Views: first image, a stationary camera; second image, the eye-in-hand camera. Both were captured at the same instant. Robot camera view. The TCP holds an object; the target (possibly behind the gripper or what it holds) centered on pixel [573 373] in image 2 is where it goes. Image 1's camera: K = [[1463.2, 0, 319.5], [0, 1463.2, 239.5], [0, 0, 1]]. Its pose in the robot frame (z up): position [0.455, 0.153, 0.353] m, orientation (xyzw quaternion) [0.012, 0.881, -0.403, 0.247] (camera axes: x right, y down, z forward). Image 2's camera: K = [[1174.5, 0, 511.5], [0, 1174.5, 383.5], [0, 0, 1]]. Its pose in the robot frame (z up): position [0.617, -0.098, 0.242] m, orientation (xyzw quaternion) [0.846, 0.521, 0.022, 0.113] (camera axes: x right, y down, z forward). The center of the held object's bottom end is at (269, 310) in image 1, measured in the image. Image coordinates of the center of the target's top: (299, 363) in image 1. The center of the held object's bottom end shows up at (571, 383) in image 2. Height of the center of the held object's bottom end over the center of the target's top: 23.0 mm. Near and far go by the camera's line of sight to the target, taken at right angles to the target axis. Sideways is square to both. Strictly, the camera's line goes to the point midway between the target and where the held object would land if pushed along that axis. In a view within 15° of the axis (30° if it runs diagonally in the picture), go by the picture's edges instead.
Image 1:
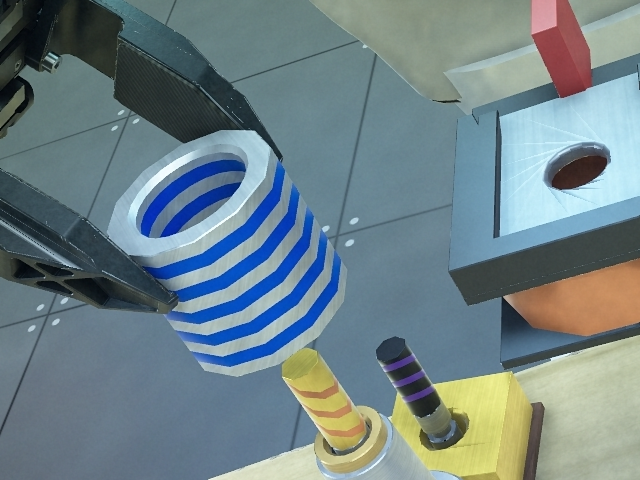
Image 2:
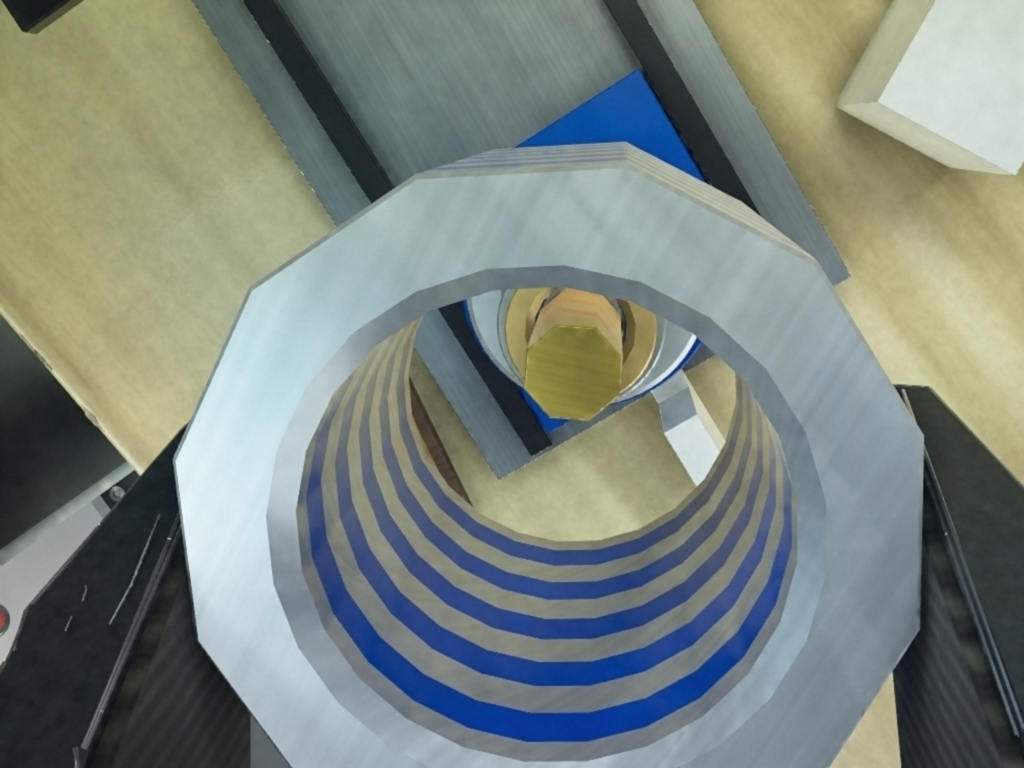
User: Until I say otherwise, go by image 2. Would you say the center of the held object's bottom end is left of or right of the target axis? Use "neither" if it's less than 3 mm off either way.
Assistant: neither
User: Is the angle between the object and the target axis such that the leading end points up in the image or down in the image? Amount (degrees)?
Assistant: up, 1°
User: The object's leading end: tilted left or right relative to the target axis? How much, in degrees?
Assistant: right, 1°
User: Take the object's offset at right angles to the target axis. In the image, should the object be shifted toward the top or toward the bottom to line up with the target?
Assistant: Toward the bottom
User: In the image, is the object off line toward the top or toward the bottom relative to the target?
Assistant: Toward the top
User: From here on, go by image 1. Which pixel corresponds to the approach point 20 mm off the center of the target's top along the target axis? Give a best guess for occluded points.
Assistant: (265, 314)
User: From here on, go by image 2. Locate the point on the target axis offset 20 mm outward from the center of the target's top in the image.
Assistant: (567, 414)
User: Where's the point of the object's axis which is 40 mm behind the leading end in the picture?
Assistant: (545, 522)
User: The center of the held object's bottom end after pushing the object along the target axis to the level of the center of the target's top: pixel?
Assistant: (577, 341)
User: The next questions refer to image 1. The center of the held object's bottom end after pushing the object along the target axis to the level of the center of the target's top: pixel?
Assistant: (307, 367)
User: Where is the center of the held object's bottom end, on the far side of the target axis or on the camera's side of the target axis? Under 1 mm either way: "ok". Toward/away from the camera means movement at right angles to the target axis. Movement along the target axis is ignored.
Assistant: camera's side
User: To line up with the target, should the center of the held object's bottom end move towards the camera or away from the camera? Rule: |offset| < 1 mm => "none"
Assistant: away
